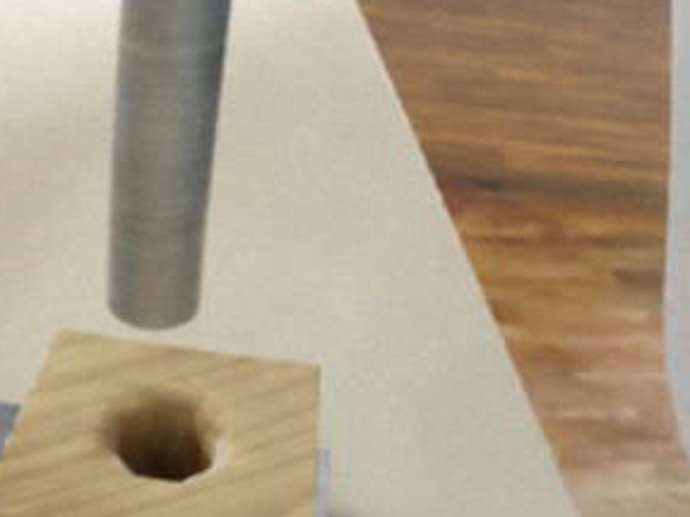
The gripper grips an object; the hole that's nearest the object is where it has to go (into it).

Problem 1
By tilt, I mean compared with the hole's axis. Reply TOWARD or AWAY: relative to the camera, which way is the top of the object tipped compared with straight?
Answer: TOWARD
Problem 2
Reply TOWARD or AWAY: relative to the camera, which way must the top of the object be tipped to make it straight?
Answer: AWAY
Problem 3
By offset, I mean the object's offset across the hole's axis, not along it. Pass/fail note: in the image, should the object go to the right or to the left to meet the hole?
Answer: To the right
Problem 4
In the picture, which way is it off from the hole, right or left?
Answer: left
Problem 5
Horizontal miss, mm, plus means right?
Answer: -2 mm
